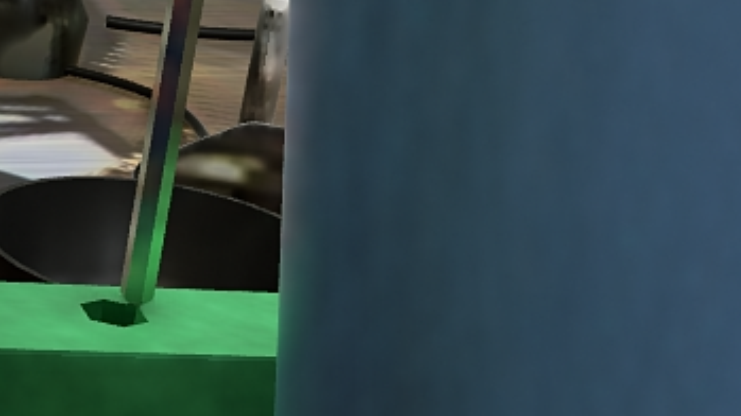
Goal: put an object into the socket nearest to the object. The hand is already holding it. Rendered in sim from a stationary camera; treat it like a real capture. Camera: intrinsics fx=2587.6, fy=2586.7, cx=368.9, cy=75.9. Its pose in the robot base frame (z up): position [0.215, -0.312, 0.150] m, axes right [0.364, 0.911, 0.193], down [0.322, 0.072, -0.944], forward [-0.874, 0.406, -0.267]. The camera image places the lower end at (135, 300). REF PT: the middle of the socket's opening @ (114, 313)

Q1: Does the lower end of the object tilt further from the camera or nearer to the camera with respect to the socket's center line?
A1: Nearer
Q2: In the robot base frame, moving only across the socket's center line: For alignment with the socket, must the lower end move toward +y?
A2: No
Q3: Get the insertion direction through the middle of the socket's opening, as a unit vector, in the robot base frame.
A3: [0.00, 0.00, -1.00]
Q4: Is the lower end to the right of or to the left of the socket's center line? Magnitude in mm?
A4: Right, 2.5 mm
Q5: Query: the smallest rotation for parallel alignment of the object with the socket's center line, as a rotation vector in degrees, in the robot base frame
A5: [-1, 3, 0]
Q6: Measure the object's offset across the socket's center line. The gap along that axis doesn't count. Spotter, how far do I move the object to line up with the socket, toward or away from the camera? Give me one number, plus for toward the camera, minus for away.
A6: +5.0 mm
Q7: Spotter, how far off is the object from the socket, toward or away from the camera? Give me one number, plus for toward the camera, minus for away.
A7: -5.0 mm
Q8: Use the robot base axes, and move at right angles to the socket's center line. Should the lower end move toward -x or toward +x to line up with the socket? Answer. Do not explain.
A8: +x
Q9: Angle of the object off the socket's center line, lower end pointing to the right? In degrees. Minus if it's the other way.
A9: 2
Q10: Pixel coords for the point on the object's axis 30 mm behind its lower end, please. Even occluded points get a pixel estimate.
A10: (168, 82)
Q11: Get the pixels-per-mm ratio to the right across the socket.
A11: 7.7
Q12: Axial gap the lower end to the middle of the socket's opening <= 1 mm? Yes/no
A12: Yes
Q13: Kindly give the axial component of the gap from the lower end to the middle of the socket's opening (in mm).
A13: 0.3 mm
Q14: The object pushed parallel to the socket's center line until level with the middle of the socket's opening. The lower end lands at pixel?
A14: (135, 302)
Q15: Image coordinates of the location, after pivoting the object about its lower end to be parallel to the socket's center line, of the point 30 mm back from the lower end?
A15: (175, 86)
